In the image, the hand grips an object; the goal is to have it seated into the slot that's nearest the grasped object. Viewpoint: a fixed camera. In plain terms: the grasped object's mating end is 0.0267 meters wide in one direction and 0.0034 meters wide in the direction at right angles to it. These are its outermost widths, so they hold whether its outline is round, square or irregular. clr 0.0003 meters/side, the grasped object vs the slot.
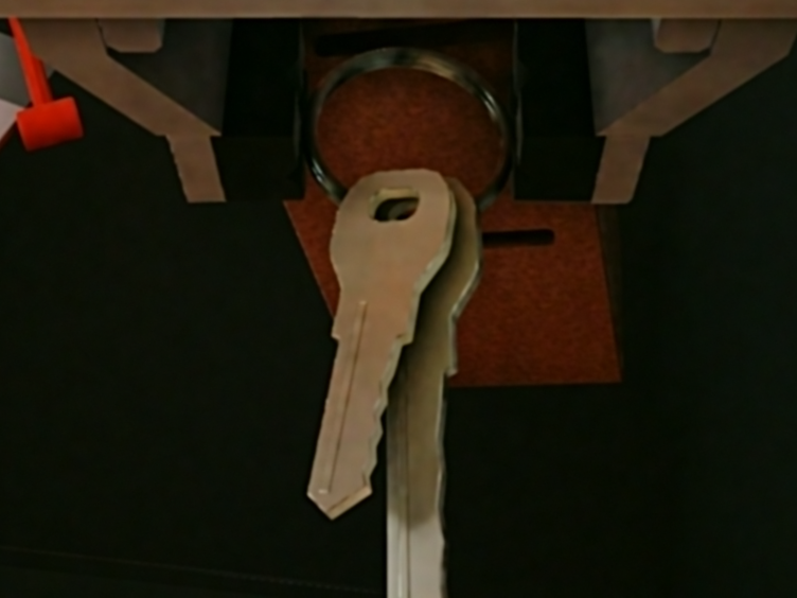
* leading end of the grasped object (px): (413, 52)
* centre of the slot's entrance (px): (411, 37)
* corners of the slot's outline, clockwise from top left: (309, 36), (512, 16), (516, 39), (316, 58)
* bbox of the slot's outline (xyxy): [309, 16, 516, 58]
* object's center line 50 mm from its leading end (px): (393, 414)
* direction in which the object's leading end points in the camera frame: [0.06, -0.85, 0.52]
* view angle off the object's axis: 52°
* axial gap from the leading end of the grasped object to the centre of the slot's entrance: 0.003 m
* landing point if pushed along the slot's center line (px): (415, 38)
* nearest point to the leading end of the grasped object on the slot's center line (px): (409, 51)
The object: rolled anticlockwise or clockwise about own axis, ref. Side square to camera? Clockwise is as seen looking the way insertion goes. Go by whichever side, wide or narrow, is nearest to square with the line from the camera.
clockwise
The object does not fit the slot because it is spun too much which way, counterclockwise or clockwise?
clockwise
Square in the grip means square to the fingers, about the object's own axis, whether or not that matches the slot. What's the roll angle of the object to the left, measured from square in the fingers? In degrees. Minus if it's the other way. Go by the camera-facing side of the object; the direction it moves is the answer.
-8
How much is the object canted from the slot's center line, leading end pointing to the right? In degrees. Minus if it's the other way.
-4
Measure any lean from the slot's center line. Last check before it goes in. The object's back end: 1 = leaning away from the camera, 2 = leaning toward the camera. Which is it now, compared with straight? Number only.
1
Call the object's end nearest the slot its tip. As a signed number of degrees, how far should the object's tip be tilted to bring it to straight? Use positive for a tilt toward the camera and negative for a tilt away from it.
-10°
